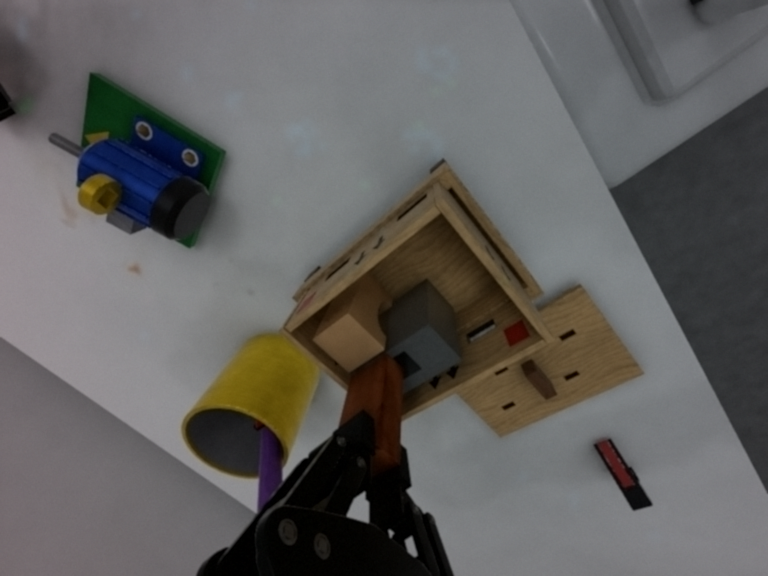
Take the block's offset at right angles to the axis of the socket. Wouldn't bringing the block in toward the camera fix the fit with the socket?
Yes
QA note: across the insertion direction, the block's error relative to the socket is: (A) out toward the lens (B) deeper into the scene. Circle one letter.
B
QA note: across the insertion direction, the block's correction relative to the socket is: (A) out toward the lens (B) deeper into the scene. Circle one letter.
A
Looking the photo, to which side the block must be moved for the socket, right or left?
Right
